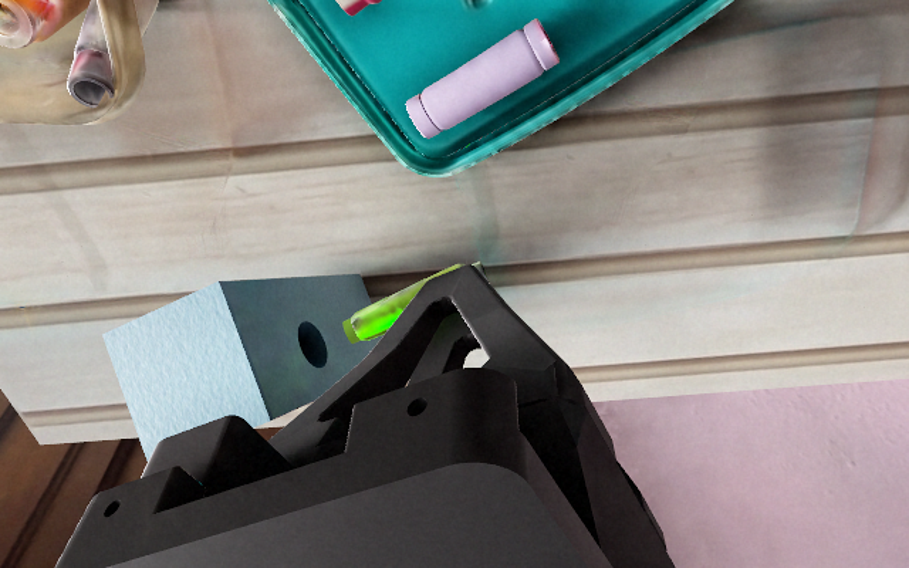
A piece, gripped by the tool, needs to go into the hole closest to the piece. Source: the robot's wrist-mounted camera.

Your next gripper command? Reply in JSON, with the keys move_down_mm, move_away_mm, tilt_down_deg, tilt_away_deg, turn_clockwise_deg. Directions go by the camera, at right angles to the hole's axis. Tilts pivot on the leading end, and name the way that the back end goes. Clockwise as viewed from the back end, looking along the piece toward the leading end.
{"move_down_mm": -0.6, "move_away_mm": 6.3, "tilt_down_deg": 1, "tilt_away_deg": -10, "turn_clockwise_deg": 0}

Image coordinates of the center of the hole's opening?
(313, 344)

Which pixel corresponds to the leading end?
(347, 332)

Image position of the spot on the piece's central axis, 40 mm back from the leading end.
(478, 277)

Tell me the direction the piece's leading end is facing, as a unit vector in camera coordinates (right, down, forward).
[-0.92, 0.39, 0.09]

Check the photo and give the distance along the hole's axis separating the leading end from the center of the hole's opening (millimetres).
14.8 mm

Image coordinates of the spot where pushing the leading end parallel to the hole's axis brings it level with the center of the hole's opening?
(304, 350)

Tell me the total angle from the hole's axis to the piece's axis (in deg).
10°
